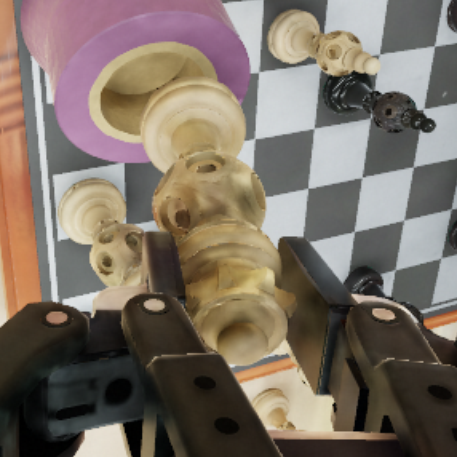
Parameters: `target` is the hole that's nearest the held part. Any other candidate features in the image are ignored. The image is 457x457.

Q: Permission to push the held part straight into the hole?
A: No. Tilt the held part's rear end 2° right and 21° farther from the camera, pivoting on its leading end. Move the held part 9.4 mm left. Then guide it straight in.

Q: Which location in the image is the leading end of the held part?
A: x=191, y=124

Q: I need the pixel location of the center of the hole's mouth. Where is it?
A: x=153, y=96

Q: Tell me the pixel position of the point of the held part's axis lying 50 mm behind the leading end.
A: x=214, y=201

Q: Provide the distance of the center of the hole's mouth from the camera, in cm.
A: 24.6 cm

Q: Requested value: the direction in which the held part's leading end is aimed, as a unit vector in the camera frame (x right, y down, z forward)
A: [0.00, -0.49, 0.87]

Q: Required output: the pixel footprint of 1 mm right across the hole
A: 2.7

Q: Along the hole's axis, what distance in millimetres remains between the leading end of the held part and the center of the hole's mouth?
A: 20.5 mm

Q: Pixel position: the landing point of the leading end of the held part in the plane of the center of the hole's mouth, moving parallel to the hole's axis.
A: x=177, y=86
